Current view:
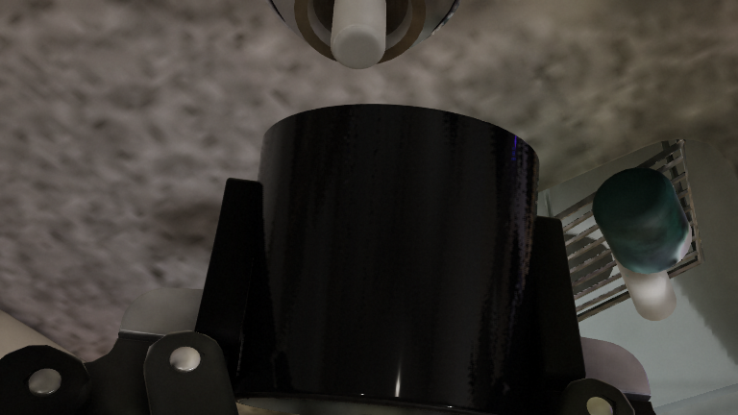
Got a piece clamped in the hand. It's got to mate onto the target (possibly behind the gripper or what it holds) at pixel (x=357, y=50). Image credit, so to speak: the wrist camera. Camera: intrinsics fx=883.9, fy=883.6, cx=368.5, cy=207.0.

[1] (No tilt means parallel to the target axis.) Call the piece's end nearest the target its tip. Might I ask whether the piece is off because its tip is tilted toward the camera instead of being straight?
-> Yes

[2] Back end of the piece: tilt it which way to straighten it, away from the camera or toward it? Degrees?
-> Toward the camera, 26°

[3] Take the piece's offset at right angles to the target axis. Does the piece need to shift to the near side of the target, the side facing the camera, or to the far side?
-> far

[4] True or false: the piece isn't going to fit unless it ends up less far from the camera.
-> False

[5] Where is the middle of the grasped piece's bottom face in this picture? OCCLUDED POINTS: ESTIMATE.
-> (399, 159)

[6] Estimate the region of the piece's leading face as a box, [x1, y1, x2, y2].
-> [262, 103, 538, 201]

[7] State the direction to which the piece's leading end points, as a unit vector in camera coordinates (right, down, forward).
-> [0.09, -0.95, 0.29]

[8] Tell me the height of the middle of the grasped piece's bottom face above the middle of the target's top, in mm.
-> 34.6

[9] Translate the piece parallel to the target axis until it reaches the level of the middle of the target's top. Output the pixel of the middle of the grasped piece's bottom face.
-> (400, 48)

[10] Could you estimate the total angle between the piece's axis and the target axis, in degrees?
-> 27
